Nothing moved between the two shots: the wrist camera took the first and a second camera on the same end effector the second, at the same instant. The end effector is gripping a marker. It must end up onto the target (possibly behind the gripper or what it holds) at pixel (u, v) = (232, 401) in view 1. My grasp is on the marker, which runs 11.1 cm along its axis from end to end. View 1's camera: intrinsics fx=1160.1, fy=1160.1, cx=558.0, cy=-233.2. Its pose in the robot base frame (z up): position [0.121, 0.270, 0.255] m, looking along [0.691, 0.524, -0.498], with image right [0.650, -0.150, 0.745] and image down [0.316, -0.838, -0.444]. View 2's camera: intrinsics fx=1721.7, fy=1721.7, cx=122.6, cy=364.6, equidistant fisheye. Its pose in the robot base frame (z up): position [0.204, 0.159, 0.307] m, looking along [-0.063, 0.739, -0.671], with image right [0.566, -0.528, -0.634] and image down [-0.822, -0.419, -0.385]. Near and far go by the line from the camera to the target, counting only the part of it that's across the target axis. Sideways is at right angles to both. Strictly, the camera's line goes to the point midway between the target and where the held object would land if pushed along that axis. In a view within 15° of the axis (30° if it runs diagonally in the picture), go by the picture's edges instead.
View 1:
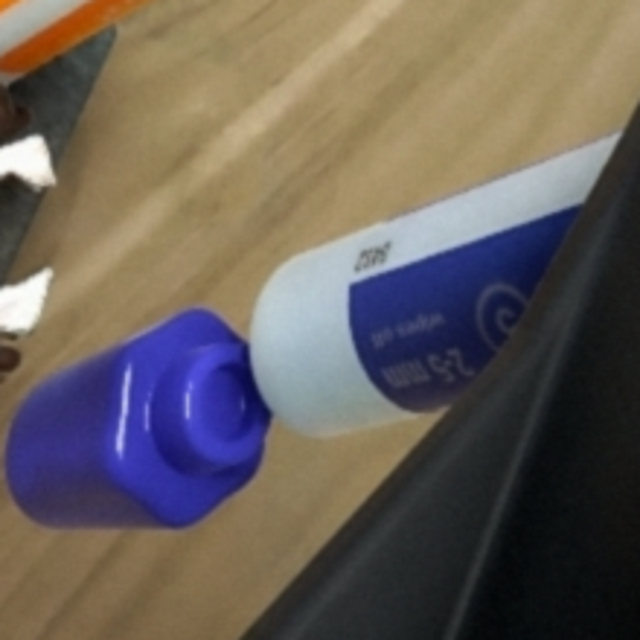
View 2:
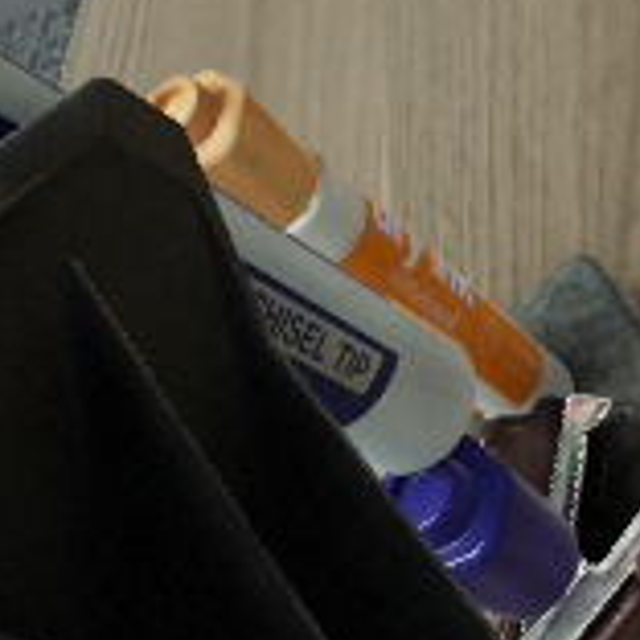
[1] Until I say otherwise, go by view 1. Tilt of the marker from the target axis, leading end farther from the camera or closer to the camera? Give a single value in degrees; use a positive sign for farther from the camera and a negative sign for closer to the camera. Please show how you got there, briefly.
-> Leading end at [321, 341]
30 mm back along its center line: [521, 278]
If it were straight, that would be at [534, 275]
The difference has a component of 13.6 px closer to the camera
At about 7.31 px/mm, that's 13.6 / 7.31 = 1.9 mm
Its tail end leans asin(1.9 / 30) = 4° that way, so its leading end points farther from the camera
Final answer: 4
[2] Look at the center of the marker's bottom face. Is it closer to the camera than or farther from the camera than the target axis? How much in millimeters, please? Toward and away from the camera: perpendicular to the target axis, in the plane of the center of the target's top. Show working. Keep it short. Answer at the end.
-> View 1: leading end at [321, 341], target at [232, 401]
View 2: leading end at [413, 403], target at [413, 490]
Let g be the gap along the axis, d the offset away from view 1's camera, and s the offset downward in view 1
s ≈ -3.0 mm
In view 1 it looks 9.4 mm out along the axis: 0.59 g + 0.81 d + 0.02 s = 9.4
In view 2 it looks -8.5 mm across the axis (down is positive): -0.99 d - 0.13 s = -8.5
Solving: g = 3.7 mm, d = 9.0 mm
Final answer: farther, 9.0 mm
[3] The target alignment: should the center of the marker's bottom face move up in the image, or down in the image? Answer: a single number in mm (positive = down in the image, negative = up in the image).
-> 3.0
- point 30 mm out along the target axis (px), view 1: [445, 340]
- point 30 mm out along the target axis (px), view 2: [266, 394]
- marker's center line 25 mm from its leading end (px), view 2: [286, 329]
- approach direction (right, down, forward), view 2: [0.63, 0.38, 0.67]
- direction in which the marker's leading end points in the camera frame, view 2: [0.66, 0.33, 0.67]
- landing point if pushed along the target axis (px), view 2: [429, 414]
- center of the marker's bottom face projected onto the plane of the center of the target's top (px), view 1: [299, 348]
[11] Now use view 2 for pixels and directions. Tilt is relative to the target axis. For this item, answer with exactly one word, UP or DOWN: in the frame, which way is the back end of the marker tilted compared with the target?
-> DOWN
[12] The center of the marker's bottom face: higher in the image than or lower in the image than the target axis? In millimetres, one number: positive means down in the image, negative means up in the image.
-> -8.4
